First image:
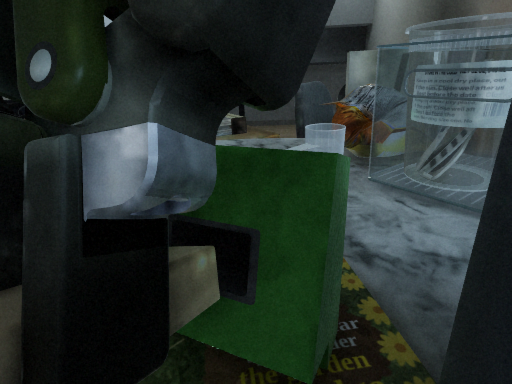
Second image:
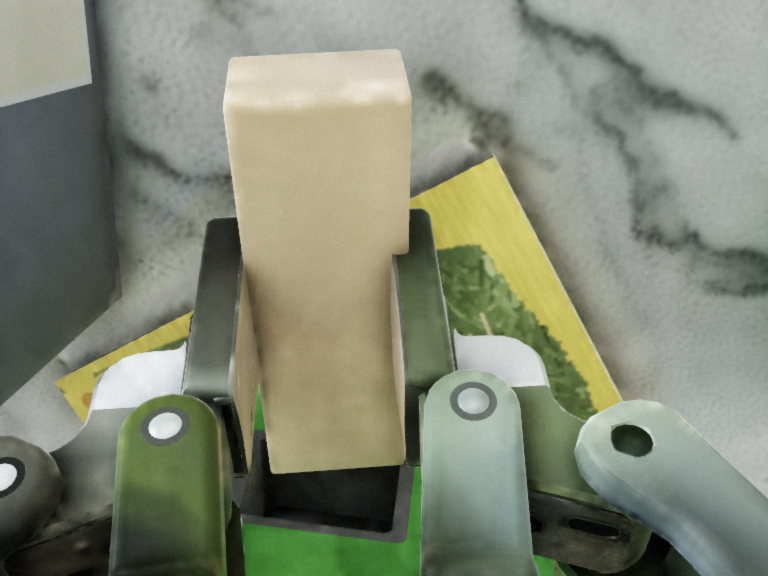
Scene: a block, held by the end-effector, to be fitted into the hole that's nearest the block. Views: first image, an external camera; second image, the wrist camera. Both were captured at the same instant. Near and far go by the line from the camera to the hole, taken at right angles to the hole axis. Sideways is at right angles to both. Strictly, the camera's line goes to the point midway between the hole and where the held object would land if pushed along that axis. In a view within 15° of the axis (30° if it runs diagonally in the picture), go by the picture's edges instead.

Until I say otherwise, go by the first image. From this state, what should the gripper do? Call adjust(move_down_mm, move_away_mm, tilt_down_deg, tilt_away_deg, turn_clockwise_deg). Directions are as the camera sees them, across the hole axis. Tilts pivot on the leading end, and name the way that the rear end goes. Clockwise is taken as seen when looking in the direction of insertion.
adjust(-1.0, -3.3, 0, 4, 12)

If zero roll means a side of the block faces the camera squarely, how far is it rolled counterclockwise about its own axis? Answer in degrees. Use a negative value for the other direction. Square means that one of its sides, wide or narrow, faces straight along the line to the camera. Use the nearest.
-21
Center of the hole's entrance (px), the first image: (207, 256)
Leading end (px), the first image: (180, 271)
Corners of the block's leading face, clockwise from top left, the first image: (144, 246), (216, 245), (221, 299), (149, 295)
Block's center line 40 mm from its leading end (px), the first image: (40, 337)
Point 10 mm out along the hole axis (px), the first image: (187, 264)
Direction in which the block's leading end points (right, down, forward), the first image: [0.36, -0.03, 0.93]
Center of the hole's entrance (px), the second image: (322, 482)
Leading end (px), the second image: (336, 440)
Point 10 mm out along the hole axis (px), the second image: (322, 448)
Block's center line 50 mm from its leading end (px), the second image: (316, 226)
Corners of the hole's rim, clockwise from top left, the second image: (261, 437), (402, 455), (390, 533), (236, 513)
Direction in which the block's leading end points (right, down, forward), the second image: [0.03, 0.78, 0.63]
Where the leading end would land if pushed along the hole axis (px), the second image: (336, 474)
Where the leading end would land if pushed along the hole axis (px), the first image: (200, 262)

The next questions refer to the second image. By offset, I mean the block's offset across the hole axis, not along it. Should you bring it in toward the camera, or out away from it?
In toward the camera

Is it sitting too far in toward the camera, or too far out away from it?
Too far out away from it

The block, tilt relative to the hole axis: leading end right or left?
Right

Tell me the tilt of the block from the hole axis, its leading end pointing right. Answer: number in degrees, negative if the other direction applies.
4

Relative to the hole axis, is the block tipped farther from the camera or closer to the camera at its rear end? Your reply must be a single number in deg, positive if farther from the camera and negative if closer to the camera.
-1
